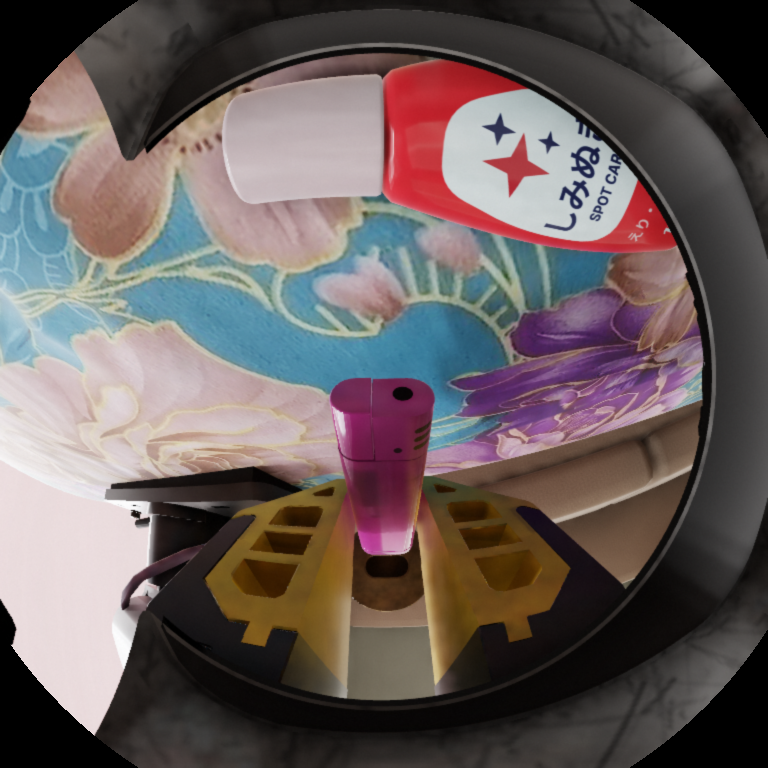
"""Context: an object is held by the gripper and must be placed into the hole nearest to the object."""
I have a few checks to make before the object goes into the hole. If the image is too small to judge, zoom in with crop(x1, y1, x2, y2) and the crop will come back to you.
crop(290, 430, 480, 620)
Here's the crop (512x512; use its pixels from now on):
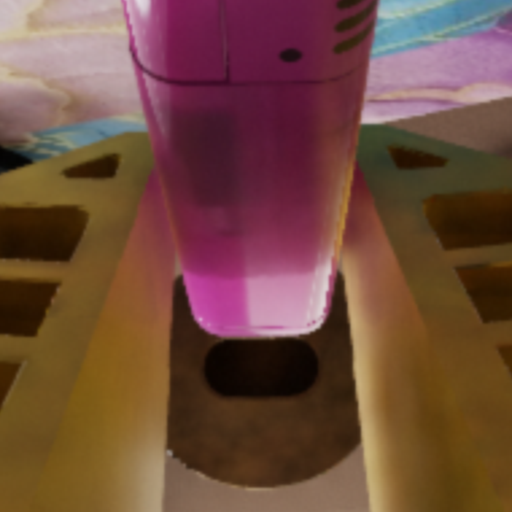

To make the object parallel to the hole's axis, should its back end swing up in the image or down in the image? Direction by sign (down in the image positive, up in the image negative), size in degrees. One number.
16

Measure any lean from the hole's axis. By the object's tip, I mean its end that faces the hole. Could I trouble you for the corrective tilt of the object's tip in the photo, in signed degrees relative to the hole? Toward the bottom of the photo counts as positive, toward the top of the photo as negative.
-16°

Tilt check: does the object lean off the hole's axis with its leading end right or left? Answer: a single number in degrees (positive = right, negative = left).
1

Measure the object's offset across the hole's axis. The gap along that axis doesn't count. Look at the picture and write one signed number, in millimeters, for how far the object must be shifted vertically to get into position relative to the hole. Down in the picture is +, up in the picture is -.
+9.9 mm

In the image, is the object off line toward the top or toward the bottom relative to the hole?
Toward the top
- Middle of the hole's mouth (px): (261, 368)
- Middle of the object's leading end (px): (260, 305)
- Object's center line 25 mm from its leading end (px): (258, 237)
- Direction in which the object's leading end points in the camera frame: [0.02, 0.75, 0.66]
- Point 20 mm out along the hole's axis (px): (260, 370)

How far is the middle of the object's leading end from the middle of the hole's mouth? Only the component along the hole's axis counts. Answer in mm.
Can't tell exactly when looking along the axis: roughly 18 to 34 mm. A look from the side would settle it.
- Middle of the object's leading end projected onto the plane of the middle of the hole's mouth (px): (261, 312)
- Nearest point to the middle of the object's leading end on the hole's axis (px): (260, 370)
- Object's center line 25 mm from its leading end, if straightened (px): (260, 292)
